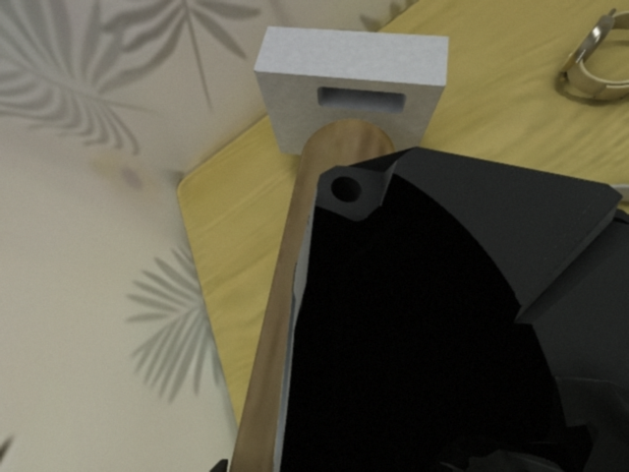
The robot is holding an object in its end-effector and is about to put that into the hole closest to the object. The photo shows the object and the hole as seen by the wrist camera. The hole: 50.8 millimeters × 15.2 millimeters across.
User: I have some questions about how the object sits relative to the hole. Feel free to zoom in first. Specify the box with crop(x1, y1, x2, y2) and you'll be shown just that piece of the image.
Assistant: crop(280, 40, 460, 220)
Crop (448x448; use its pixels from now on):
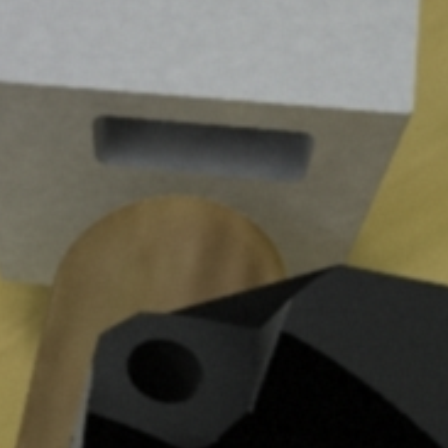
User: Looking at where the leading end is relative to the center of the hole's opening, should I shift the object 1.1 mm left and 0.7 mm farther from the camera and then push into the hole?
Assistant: Not yet. That move goes the wrong way. Roll the object 2 degrees clockwise, as seen from its rear end. Shift the object 1.1 mm right and 0.7 mm farther from the camera. Then slide it straight in.
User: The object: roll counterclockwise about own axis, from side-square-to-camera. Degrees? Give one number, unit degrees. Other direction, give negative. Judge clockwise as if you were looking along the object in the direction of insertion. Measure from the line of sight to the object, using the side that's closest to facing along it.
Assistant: 6
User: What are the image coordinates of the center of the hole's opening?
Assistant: (199,149)
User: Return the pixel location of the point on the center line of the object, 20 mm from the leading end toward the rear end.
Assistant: (171,287)
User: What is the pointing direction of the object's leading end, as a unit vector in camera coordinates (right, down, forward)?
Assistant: [0.18, -0.94, 0.30]
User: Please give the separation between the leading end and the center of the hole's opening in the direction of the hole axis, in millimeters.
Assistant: 18.7 mm
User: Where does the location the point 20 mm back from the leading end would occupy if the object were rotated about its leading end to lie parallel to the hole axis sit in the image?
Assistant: (171,287)
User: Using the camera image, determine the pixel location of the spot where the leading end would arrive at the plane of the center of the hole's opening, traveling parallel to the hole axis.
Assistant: (195,146)
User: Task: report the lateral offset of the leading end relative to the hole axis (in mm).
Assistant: 1.3 mm
